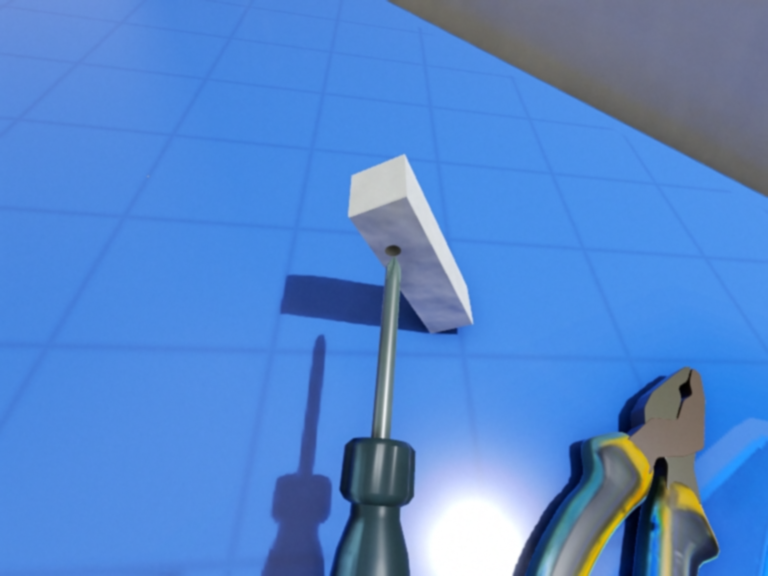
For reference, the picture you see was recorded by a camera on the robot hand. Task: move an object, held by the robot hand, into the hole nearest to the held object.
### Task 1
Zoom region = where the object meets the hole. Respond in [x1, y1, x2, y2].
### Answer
[310, 210, 430, 330]
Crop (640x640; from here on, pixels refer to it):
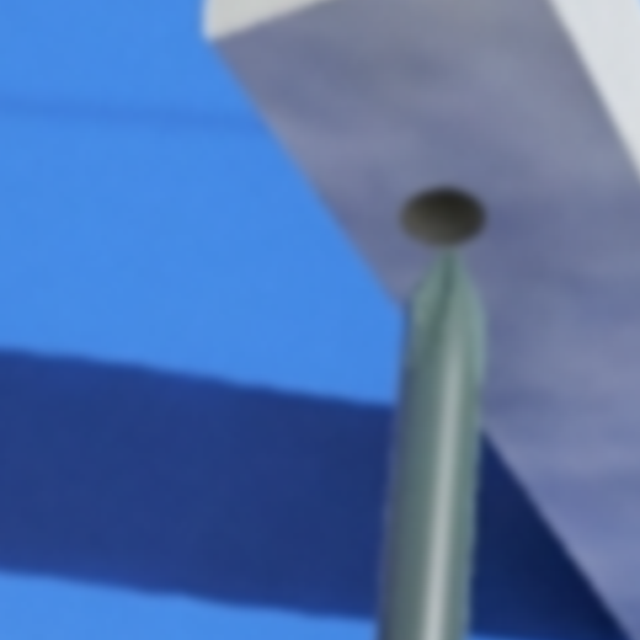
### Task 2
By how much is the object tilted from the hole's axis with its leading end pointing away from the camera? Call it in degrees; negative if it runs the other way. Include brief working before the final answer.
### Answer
Leading end at (449, 255)
20 mm back along its center line: (432, 492)
If it were straight, that would be at (453, 469)
The difference has a component of 25.2 px farther from the camera
At about 8.43 px/mm, that's 25.2 / 8.43 = 3.0 mm
Its rear end leans asin(3.0 / 20) = 9° that way, so its leading end points closer to the camera
Answer: -9
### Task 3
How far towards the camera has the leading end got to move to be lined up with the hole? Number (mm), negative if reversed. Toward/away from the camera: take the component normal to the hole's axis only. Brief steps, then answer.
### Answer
Leading end at (449, 255), hole at (442, 218)
Gap along the axis ≈ 9.8 mm
Pushed straight in, it lands at (447, 162)
Its miss has a component of 55.3 px closer to the camera
Scale that way ≈ 8.84 px/mm
Offset = 55.3 / 8.84 = 6.3 mm
Answer: -6.3
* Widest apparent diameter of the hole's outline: 86 px
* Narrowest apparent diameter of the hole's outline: 59 px
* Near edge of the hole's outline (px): (442, 187)
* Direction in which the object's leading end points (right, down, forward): [0.07, -0.87, 0.48]
